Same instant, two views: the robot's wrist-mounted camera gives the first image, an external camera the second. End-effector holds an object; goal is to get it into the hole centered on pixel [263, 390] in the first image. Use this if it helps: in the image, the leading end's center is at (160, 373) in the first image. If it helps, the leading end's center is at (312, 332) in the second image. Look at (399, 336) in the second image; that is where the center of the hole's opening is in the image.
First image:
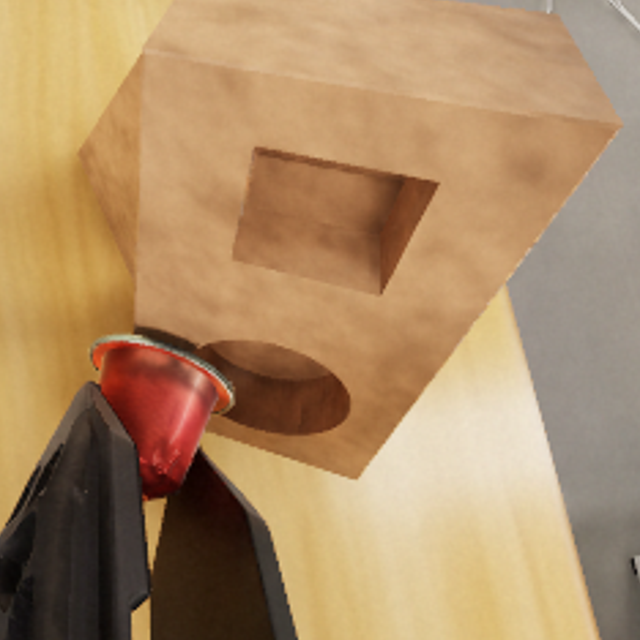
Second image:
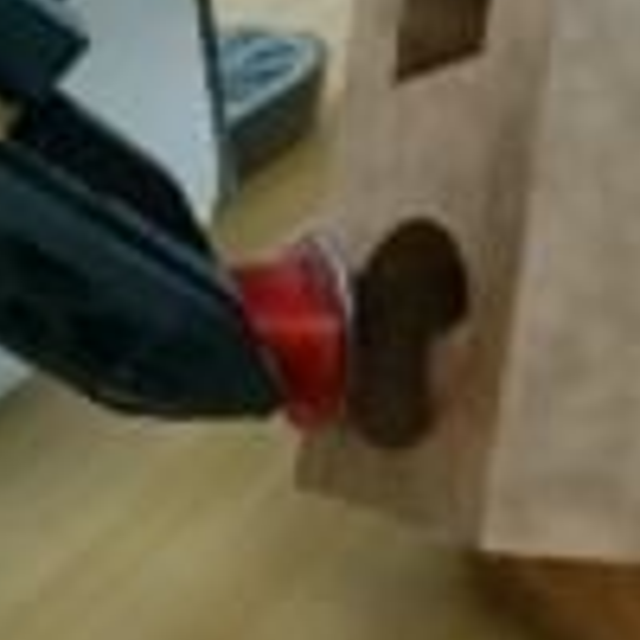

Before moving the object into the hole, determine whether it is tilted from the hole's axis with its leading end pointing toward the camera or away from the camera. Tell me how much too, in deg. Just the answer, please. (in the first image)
7 degrees toward
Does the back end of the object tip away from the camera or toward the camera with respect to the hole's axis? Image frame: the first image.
Away
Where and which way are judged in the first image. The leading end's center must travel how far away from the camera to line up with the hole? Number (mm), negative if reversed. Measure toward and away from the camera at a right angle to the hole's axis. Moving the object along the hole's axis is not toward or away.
-0.4
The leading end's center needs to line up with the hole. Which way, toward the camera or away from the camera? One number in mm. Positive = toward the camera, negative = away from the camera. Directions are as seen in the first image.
0.4
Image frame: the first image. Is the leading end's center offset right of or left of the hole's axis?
Left
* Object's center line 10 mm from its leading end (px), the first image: (148, 412)
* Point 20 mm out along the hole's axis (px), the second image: (285, 324)
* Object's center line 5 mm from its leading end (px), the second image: (286, 333)
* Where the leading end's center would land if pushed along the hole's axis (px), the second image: (331, 334)
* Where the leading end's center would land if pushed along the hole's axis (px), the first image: (164, 361)
